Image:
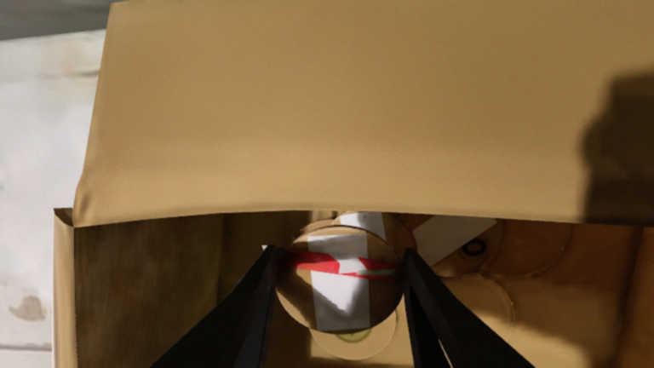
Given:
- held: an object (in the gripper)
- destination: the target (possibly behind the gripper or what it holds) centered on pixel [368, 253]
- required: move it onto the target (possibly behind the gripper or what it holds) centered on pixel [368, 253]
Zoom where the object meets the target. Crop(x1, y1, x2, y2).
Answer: crop(230, 98, 500, 368)
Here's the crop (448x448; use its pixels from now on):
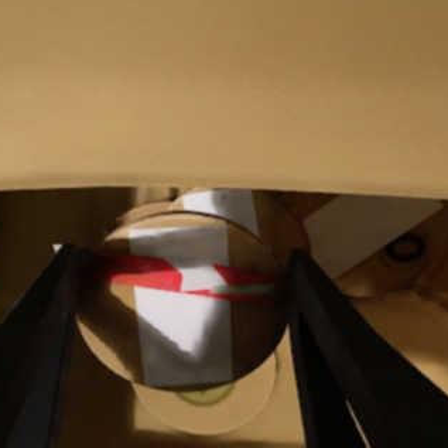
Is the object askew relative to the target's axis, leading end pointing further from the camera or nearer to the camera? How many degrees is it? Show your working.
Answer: If it were straight, the object would be seen about 25° from end-on
It's seen about 38° from end-on
Its rear end leans 38 - 25 = 13° further from the camera, so its leading end points nearer to the camera
Answer: Nearer, 13°
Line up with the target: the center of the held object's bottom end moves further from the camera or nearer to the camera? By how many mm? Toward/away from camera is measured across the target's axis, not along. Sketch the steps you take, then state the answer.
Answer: Leading end at (182, 305), target at (230, 257)
Gap along the axis ≈ 46.3 mm
Pushed straight on, it lands at (193, 248)
Its miss has a component of 5.7 px nearer to the camera
Scale that way ≈ 2.74 px/mm
Offset = 5.7 / 2.74 = 2.1 mm
Answer: Further, 2.1 mm
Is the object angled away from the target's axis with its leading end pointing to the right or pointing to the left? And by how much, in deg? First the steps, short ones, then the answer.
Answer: Leading end at (182, 305)
10 mm back along its center line: (182, 331)
If it were straight, that would be at (178, 323)
The difference has a component of 4.5 px to the right
At about 4.12 px/mm, that's 4.5 / 4.12 = 1.1 mm
Its rear end leans asin(1.1 / 10) = 6° that way, so its leading end points to the left
Answer: Left, 6°
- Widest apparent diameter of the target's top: 161 px
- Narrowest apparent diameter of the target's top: 152 px
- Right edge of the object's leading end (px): (288, 309)
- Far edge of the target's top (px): (224, 333)
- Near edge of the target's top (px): (236, 179)
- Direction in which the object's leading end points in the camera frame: [0.03, -0.34, 0.94]
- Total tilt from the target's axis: 14°
